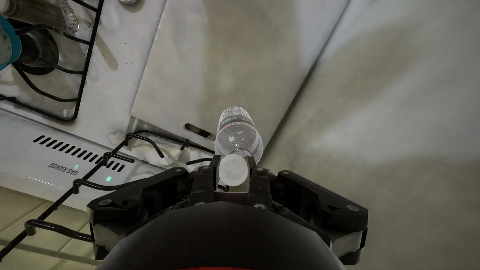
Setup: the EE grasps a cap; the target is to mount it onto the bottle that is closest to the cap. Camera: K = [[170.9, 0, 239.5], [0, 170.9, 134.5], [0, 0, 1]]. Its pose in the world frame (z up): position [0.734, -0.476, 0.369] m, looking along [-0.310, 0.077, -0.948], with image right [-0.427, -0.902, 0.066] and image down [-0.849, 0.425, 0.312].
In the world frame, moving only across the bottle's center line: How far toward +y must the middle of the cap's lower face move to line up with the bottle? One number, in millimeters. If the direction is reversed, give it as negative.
-8.2
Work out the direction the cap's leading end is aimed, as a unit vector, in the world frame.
[-0.19, 0.08, -0.98]
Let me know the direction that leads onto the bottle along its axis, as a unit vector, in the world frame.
[0.00, 0.00, -1.00]
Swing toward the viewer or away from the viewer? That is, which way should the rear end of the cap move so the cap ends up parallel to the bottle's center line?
away
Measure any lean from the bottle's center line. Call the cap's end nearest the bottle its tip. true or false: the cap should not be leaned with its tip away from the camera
true
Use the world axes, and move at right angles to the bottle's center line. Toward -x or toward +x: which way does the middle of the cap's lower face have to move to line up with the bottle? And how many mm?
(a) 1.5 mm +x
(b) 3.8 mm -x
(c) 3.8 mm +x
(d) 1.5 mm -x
b
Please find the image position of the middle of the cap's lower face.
[233, 168]
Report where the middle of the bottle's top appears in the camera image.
[241, 160]
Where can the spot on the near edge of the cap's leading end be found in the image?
[231, 154]
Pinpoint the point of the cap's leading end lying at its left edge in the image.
[218, 170]
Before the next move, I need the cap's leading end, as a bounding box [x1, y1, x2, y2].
[218, 154, 247, 182]
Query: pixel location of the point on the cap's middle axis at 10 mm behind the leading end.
[233, 171]
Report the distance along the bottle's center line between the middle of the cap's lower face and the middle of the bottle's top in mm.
16.7 mm
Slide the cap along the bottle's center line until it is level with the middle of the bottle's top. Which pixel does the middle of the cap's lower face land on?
[232, 160]
